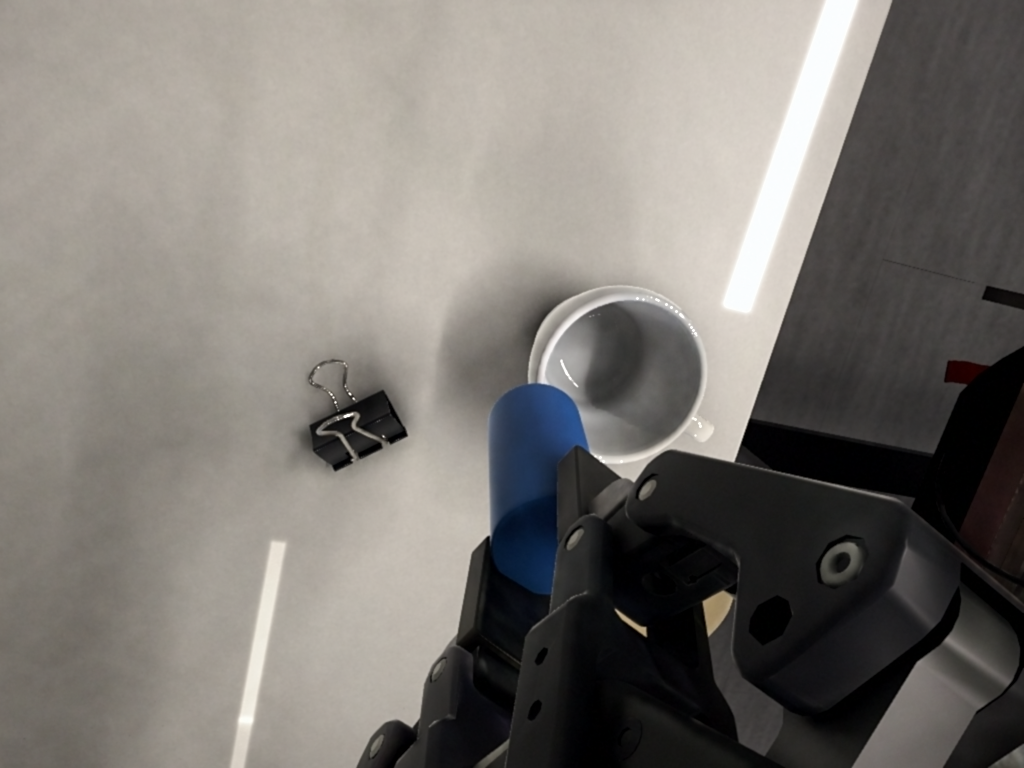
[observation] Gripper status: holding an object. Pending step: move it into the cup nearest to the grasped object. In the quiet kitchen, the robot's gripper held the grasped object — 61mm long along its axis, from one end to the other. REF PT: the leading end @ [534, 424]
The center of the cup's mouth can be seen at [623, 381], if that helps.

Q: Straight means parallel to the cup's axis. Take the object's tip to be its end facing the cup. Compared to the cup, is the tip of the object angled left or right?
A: Right.

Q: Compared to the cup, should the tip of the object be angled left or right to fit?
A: Left.

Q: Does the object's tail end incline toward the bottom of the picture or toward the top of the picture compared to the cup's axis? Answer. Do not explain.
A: Down

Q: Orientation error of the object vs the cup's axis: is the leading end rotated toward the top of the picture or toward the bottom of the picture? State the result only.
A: Up

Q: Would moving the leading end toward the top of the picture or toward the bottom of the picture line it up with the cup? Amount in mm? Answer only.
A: 6.7 mm up
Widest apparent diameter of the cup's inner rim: 164 px
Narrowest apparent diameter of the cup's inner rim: 148 px
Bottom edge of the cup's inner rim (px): [619, 457]
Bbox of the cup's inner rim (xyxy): [543, 300, 700, 457]
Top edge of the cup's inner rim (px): [627, 300]
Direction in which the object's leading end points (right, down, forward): [-0.04, -0.43, 0.90]
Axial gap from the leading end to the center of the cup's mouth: 18.2 mm
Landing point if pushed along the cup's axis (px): [523, 405]
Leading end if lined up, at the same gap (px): [640, 398]
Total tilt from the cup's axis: 10.6°
